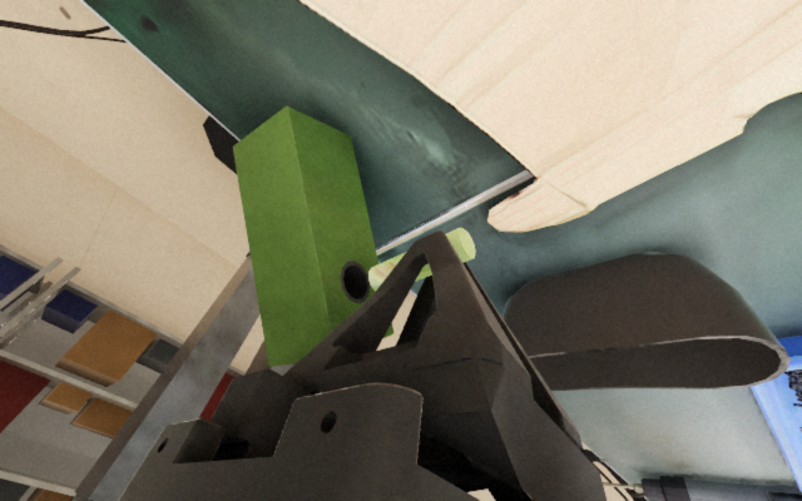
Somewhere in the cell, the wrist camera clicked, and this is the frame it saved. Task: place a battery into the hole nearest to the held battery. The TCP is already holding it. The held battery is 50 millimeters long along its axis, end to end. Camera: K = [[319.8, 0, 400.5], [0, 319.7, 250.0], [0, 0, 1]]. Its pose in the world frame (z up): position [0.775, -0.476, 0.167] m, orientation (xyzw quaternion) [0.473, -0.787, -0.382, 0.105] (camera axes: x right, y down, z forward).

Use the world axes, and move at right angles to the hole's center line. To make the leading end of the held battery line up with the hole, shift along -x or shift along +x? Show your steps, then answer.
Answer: Move down in the image ≈ -2.3 mm, along [-0.74, 0.00, 0.67]
Move farther from the camera ≈ -6.0 mm, along [-0.67, 0.00, -0.74]
x: -2.3 × -0.74 + -6.0 × -0.67 = 5.7 mm
Answer: +x

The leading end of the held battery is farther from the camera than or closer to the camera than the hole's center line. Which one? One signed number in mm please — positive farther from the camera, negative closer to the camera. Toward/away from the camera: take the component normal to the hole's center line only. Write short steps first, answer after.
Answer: Leading end at (376, 281), hole at (355, 281)
Gap along the axis ≈ 7.3 mm
Pushed straight in, it lands at (364, 284)
Its miss has a component of 7.8 px farther from the camera
Scale that way ≈ 1.3 px/mm
Offset = 7.8 / 1.3 = 6.0 mm
Answer: 6.0

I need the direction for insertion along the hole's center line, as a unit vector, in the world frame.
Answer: [0.00, 1.00, 0.00]

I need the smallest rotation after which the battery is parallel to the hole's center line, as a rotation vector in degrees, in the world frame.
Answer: [-5, 0, -4]
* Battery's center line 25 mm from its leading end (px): (418, 263)
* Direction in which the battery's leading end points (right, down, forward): [-0.80, 0.37, 0.48]
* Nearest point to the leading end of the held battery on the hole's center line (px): (367, 278)
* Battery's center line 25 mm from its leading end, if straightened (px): (420, 269)
